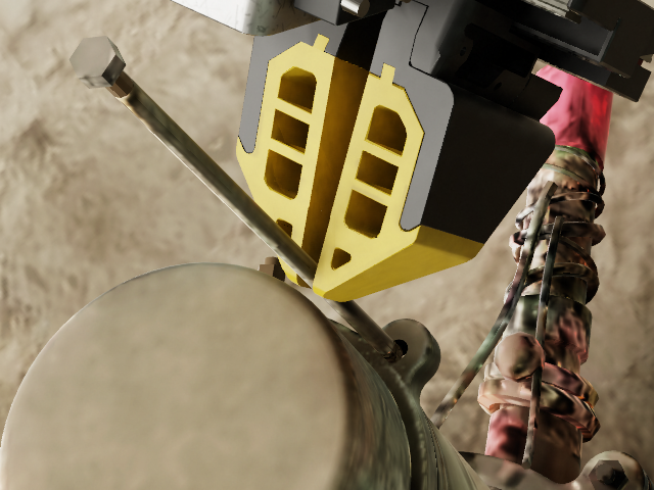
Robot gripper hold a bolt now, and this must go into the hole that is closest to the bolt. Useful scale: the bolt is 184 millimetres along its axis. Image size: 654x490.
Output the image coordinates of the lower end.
(394, 354)
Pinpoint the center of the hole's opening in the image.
(397, 349)
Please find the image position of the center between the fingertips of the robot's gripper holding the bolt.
(316, 292)
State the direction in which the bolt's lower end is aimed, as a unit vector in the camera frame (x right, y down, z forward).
[0.36, 0.38, 0.85]
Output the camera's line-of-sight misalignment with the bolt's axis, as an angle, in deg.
29
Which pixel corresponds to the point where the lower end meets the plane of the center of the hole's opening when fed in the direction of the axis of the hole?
(397, 359)
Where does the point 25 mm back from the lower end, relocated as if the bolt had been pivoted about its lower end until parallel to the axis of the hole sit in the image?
(364, 319)
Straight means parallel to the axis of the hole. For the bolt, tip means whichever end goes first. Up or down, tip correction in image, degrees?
Down 2°
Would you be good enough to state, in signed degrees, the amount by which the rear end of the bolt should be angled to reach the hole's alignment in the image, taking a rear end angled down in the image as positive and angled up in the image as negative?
-2°
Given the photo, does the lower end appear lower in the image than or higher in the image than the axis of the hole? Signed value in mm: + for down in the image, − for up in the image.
2.9
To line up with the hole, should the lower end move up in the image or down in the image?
Up
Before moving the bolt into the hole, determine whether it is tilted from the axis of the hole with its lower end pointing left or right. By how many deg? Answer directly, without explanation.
2° right
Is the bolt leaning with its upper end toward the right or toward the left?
Its upper end is leaning toward the left.
